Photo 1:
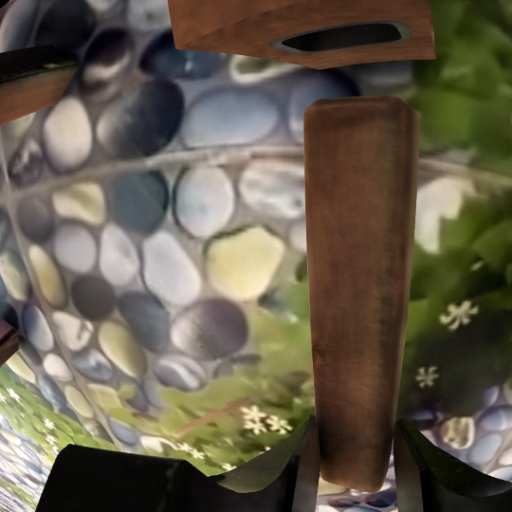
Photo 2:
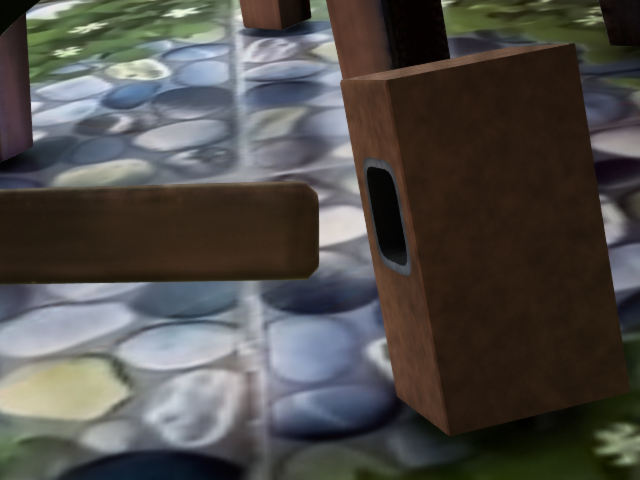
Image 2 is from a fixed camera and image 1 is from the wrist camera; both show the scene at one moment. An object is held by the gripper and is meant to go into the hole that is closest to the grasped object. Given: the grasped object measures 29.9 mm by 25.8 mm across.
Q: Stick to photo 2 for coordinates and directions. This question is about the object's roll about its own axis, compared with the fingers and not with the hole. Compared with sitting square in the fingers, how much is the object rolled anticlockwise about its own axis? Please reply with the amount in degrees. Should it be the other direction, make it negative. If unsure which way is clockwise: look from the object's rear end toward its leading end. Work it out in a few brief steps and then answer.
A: Across its leading end, its midline runs from [312, 186] to [313, 272]
Square in the fingers, that would run from [314, 188] to [311, 269]
So it's rolled about 17° anticlockwise
Final answer: 17
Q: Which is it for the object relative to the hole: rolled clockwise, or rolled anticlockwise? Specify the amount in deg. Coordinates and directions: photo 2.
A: 3° anticlockwise
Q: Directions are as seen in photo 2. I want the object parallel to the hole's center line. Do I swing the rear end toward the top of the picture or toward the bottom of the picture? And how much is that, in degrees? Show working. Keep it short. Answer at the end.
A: Leading end at [313, 229]
50 mm back along its center line: [125, 231]
If it were straight, that would be at [130, 268]
The difference has a component of 37.0 px toward the top of the picture
At about 3.8 px/mm, that's 37.0 / 3.8 = 9.7 mm
Its rear end leans asin(9.7 / 50) = 11° that way, so its leading end points toward the bottom of the picture
Final answer: 11° down
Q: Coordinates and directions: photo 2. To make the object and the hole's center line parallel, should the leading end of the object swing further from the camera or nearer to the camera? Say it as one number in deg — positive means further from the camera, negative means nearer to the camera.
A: 3
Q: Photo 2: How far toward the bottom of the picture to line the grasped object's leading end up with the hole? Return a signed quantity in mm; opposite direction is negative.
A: 0.4
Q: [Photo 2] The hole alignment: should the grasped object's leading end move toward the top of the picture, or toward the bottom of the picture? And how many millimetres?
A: 0.4 mm down
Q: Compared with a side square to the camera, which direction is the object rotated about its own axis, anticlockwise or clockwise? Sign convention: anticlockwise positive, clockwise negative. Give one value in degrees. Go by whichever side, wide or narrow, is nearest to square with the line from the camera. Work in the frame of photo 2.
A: -3
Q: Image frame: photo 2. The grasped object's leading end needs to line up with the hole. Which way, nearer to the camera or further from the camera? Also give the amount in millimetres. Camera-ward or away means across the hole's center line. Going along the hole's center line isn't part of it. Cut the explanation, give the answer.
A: 3.5 mm further
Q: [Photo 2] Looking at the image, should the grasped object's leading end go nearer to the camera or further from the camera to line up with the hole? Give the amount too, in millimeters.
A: 3.5 mm further
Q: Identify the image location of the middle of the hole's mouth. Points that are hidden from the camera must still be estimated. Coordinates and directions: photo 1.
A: [344, 38]
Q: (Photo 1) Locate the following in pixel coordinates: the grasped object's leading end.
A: [364, 103]
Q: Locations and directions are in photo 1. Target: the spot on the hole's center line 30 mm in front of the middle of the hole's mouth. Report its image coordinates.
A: [356, 132]
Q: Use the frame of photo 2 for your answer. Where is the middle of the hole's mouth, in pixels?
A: [386, 215]
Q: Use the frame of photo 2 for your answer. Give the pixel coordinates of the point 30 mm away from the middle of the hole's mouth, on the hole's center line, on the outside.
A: [280, 238]
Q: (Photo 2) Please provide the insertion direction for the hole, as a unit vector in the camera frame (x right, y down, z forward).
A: [0.96, -0.21, 0.19]
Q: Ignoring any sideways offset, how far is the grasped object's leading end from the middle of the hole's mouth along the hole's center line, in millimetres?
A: 21.4 mm
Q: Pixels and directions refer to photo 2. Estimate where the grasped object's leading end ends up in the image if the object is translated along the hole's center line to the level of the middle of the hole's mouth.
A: [389, 213]
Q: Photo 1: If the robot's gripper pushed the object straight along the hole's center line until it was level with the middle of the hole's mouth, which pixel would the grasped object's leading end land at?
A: [355, 35]
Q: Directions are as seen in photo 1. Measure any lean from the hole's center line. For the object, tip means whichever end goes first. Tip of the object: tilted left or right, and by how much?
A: Right by 7°
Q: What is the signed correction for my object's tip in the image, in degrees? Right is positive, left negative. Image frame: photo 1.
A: -7°
